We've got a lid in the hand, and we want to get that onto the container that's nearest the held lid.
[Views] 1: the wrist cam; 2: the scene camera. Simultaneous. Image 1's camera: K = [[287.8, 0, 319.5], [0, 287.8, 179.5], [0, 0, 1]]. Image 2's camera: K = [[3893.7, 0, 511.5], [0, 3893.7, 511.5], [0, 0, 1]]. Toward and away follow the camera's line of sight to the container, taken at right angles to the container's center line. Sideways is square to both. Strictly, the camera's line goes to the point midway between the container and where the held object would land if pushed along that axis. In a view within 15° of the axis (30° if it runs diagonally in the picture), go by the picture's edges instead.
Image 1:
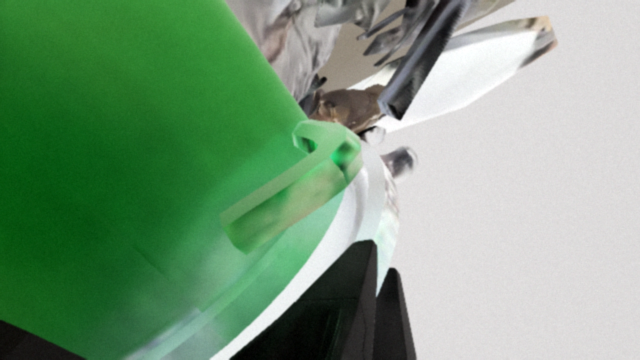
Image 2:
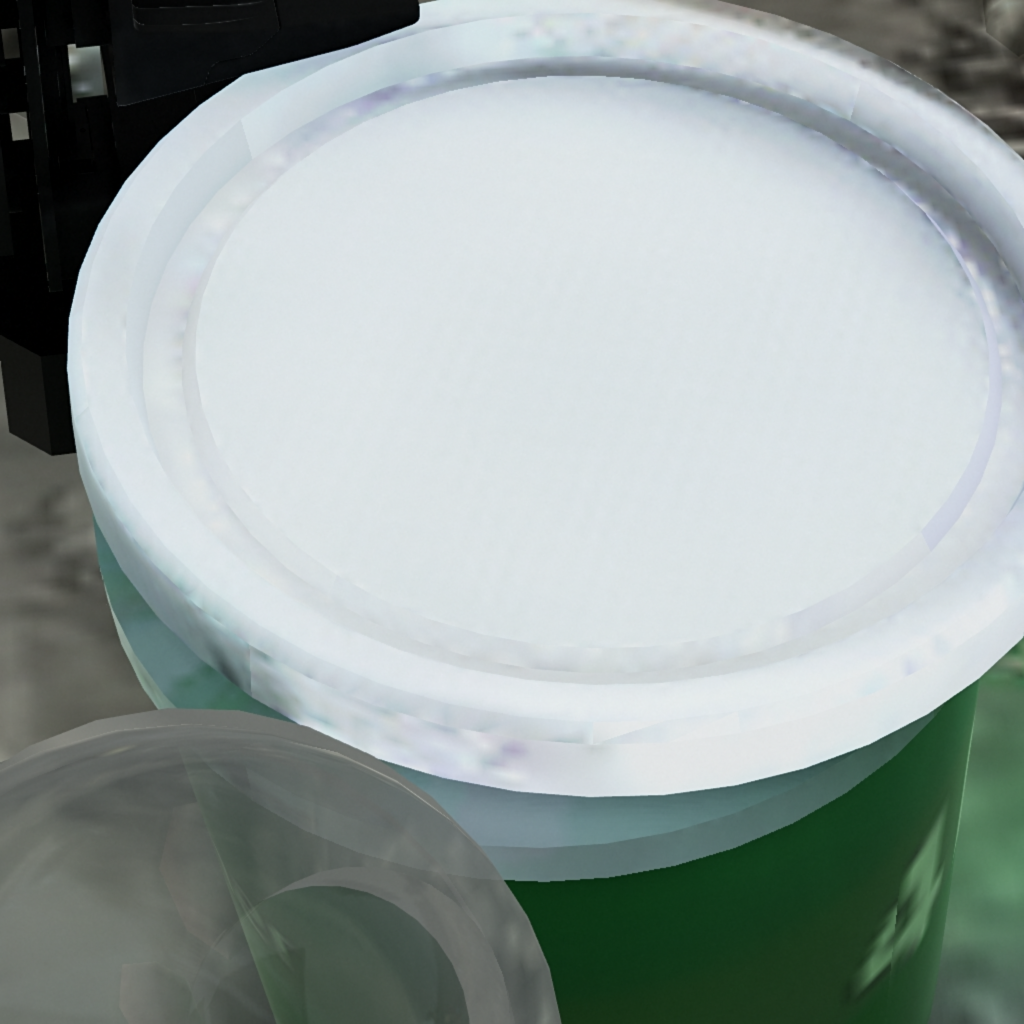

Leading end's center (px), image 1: (242, 240)
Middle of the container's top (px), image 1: (215, 237)
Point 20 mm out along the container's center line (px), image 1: (234, 257)
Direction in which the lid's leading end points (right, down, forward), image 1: [-0.57, -0.70, -0.44]
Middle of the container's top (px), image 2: (553, 459)
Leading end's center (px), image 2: (590, 385)
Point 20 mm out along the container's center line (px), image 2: (547, 398)
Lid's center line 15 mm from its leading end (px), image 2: (593, 335)
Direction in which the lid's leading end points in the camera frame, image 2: [-0.02, 0.66, 0.75]
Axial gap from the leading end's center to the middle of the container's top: 14.3 mm
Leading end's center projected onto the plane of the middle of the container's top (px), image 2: (594, 429)
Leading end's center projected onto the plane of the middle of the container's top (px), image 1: (229, 225)
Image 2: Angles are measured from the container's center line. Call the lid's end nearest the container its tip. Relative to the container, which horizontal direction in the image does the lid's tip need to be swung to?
Right
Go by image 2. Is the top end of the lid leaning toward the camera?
No
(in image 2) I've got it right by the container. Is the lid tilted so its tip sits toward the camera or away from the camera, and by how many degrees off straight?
Tip toward the camera, 3°
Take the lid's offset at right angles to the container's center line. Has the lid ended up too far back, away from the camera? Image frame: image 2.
Yes
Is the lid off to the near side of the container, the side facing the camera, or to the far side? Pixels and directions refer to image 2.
far
